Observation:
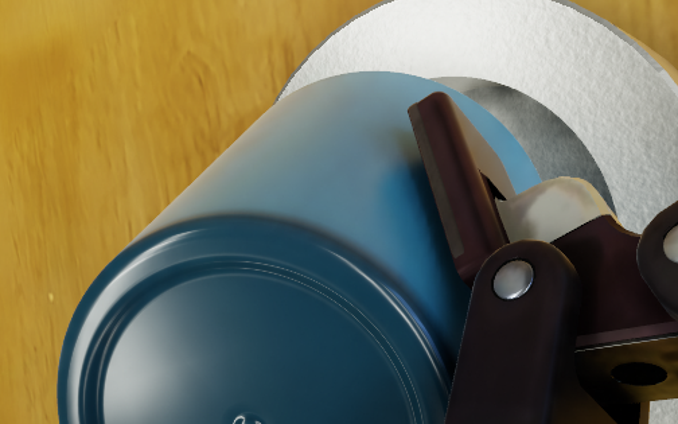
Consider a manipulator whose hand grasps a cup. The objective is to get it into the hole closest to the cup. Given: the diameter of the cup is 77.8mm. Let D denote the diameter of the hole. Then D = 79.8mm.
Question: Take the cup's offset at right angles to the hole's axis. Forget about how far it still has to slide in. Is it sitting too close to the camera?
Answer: No
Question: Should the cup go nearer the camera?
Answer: Yes
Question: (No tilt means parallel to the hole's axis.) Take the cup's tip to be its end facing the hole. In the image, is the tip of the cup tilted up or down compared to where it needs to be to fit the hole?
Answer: up
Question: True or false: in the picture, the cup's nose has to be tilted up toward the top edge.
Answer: False
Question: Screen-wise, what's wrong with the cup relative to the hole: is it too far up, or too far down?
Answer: It's too far up on the screen.
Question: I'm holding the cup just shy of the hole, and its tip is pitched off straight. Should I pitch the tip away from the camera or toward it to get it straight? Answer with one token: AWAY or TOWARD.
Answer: TOWARD
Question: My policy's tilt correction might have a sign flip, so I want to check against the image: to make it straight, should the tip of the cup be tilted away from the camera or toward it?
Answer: The tip should be tilted toward the camera.
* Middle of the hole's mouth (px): (446, 246)
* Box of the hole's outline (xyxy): [306, 76, 621, 417]
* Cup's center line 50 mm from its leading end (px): (318, 329)
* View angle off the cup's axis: 20°
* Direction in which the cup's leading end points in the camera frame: [0.22, -0.18, 0.96]
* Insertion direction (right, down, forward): [0.51, 0.00, 0.86]
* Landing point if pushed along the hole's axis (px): (407, 237)
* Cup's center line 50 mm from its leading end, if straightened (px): (236, 272)
